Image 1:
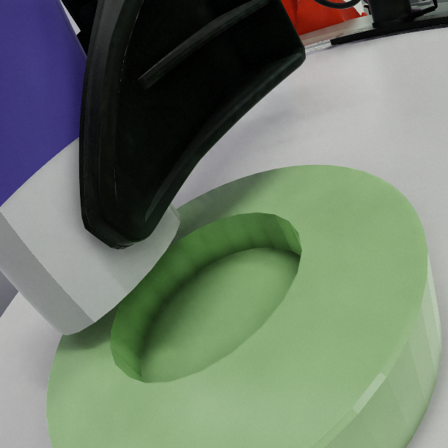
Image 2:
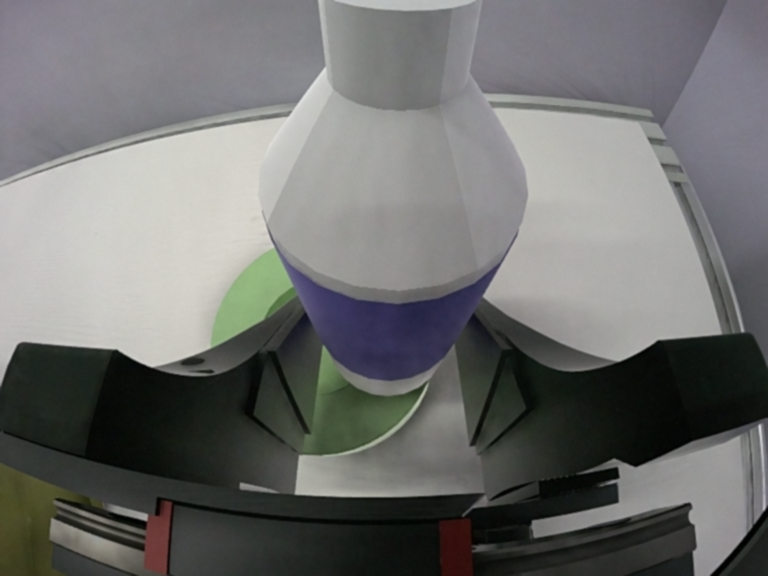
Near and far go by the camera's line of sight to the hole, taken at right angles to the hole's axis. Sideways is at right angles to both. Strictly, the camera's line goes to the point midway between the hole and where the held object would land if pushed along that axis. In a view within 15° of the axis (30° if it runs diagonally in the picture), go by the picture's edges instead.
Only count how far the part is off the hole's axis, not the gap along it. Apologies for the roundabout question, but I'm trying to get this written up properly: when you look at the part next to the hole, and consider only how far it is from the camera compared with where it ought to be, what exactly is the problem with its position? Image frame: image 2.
It's too close to the camera

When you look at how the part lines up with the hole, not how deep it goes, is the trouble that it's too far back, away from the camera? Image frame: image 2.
No

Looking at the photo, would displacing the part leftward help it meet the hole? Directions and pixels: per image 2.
Yes

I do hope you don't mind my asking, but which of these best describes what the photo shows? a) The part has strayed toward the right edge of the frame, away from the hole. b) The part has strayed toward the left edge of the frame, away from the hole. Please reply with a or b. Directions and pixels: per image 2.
a

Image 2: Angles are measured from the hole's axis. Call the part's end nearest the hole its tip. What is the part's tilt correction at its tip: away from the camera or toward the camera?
The tip needs 2° toward the camera.

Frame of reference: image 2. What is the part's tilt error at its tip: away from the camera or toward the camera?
The tip is off by 2° away from the camera.

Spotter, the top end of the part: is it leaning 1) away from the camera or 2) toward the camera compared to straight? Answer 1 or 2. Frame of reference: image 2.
2

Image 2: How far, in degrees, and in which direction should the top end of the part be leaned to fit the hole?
4° to the left
